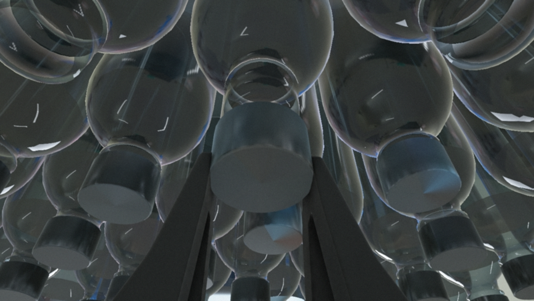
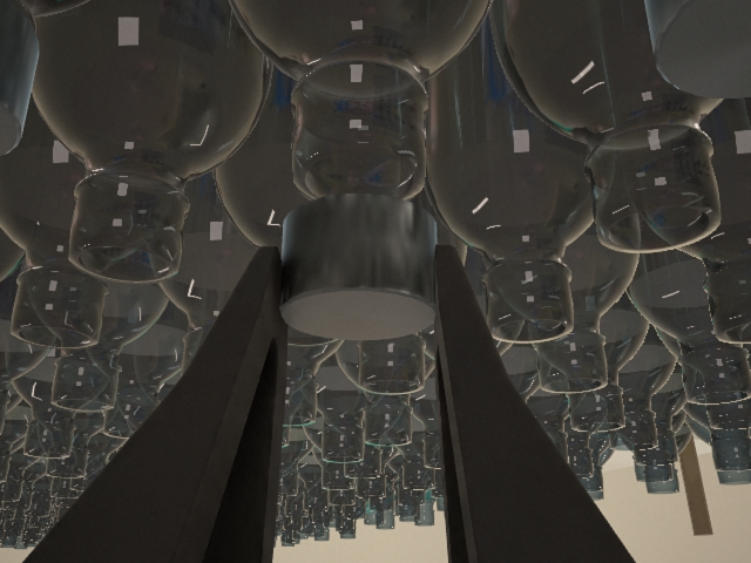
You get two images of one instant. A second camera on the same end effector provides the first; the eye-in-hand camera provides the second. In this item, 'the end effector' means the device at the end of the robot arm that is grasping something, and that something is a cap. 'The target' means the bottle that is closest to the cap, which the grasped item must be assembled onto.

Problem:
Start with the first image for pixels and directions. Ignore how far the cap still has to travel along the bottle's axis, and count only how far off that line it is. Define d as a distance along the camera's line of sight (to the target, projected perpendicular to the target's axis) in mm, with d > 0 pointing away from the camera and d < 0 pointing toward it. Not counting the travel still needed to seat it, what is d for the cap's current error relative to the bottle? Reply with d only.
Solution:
-1.8
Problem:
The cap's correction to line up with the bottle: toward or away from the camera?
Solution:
Away
